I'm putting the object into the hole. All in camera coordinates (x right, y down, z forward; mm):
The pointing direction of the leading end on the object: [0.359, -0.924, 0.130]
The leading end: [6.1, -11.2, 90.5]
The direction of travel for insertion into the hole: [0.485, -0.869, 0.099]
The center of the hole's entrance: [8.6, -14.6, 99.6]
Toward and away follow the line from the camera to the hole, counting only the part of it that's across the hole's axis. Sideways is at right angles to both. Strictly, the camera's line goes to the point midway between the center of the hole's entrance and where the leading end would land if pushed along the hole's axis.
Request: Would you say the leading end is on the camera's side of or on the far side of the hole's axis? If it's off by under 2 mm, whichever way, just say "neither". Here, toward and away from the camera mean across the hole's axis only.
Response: camera's side
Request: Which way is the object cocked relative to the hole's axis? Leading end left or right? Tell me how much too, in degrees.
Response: 8° left
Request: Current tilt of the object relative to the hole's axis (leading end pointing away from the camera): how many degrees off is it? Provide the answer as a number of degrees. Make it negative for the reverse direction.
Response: 2
